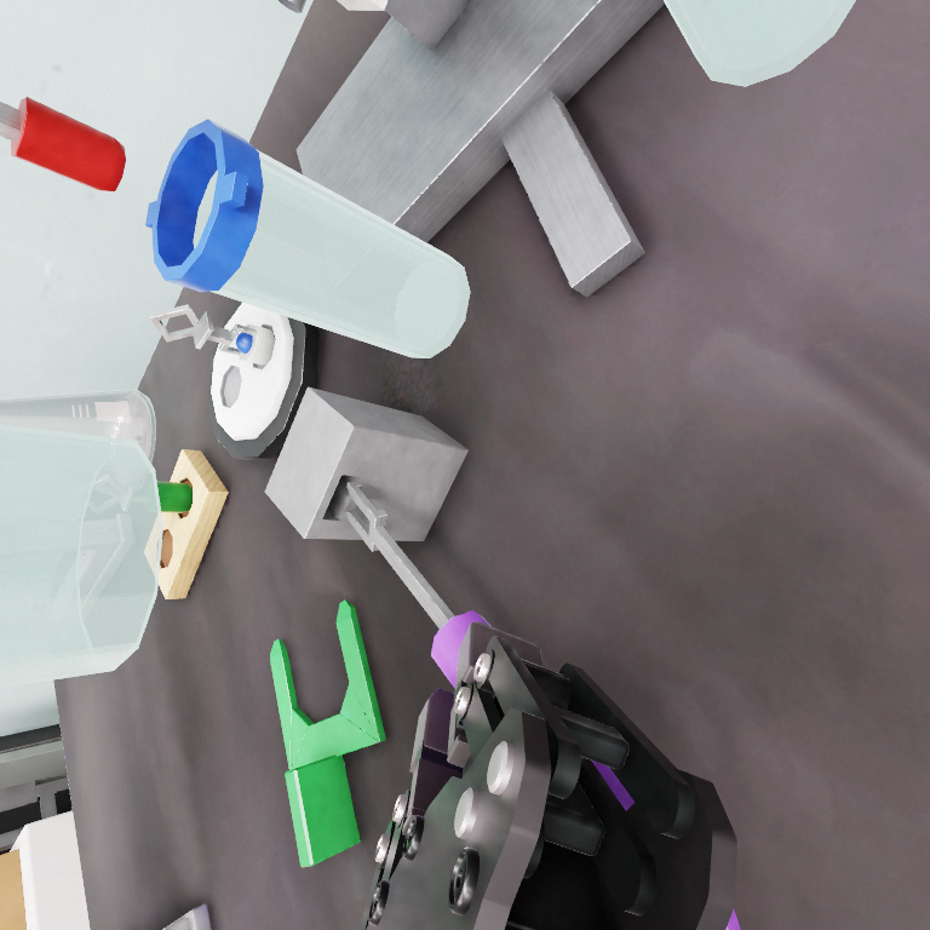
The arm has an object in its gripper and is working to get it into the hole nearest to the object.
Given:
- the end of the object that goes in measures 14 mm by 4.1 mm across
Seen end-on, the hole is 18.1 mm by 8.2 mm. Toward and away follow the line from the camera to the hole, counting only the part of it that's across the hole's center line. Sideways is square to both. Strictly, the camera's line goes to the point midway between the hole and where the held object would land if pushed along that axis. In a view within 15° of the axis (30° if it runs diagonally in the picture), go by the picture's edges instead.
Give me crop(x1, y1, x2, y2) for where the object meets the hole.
crop(270, 420, 460, 610)
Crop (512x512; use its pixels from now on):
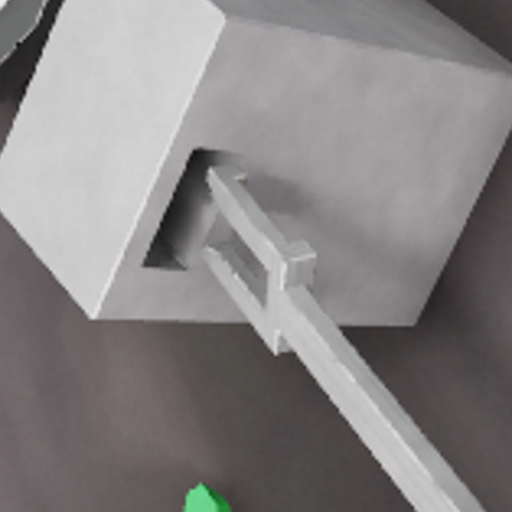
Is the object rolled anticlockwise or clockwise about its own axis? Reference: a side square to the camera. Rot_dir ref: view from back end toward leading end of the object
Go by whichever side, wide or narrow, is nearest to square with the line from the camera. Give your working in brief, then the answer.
Across its leading end, its midline runs from [203, 213] to [233, 207]
Square to the camera, that would run from [205, 219] to [231, 200]
So it's rolled about 34° clockwise
Answer: clockwise
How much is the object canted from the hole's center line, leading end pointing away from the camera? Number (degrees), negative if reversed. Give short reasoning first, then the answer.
If it were straight, the object would be seen about 46° from end-on
It's seen about 42° from end-on
Its back end leans 46 - 42 = 4° nearer to the camera, so its leading end points further from the camera
Answer: 4
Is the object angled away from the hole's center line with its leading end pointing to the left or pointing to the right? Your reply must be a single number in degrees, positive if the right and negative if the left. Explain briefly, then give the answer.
Leading end at [218, 210]
50 mm back along its center line: [410, 453]
If it were straight, that would be at [452, 443]
The difference has a component of 36.9 px to the left
At about 9.37 px/mm, that's 36.9 / 9.37 = 3.9 mm
Its back end leans asin(3.9 / 50) = 4° that way, so its leading end points to the right
Answer: 4
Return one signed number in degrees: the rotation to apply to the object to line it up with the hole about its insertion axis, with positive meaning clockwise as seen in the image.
22
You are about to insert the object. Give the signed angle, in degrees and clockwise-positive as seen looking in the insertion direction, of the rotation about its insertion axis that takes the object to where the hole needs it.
+22°
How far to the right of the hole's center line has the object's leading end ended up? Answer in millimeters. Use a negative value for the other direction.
2.4
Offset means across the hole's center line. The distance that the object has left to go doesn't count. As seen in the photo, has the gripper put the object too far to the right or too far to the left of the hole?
It has put it too far to the right.
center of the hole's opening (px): [192, 210]
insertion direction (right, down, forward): [-0.63, -0.48, 0.61]
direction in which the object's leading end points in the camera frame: [-0.55, -0.48, 0.68]
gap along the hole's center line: 3.2 mm
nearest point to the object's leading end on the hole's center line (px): [204, 222]
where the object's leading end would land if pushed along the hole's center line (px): [206, 197]
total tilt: 7 degrees
